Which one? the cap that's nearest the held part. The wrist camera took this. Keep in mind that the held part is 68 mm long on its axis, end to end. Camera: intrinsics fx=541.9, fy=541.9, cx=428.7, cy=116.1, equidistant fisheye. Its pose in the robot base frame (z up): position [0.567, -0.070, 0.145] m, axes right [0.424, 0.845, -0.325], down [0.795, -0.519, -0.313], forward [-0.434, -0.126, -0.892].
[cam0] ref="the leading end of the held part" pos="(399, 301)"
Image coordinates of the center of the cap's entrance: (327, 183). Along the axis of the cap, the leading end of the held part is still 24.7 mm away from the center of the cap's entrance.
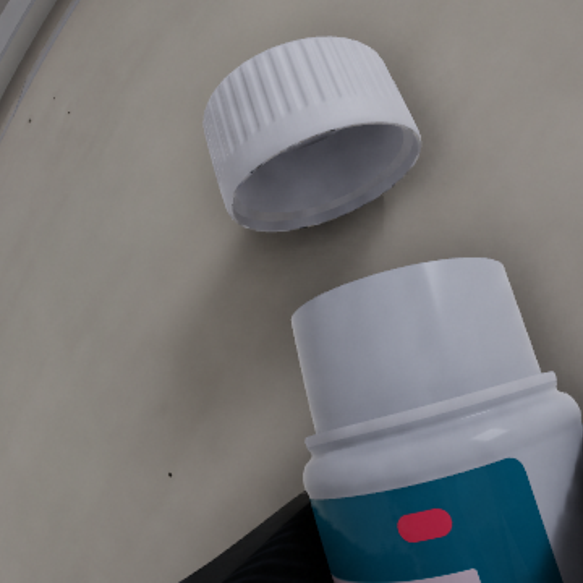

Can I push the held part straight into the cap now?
Not yet. Tilt the held part's rear end 9° right and 5° away from the camera, pivoting on its leading end. Shift the held part 2.8 mm left and 8.7 mm away from the camera. Then guide it straight in.

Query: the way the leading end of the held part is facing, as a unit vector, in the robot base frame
[-0.98, 0.12, -0.14]

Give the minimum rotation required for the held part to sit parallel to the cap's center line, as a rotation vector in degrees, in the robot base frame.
[0, 8, 7]

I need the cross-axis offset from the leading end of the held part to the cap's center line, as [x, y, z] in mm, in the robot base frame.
[0.0, -5.7, -7.1]

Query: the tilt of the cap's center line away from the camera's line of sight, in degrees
66°

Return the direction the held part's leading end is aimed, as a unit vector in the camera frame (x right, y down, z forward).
[-0.27, -0.80, 0.53]

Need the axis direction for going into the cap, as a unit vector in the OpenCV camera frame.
[-0.42, -0.80, 0.43]

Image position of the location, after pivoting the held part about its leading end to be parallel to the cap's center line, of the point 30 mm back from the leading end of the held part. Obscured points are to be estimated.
(494, 493)

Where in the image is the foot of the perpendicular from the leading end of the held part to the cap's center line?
(386, 317)

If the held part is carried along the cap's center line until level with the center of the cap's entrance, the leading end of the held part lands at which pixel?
(335, 155)
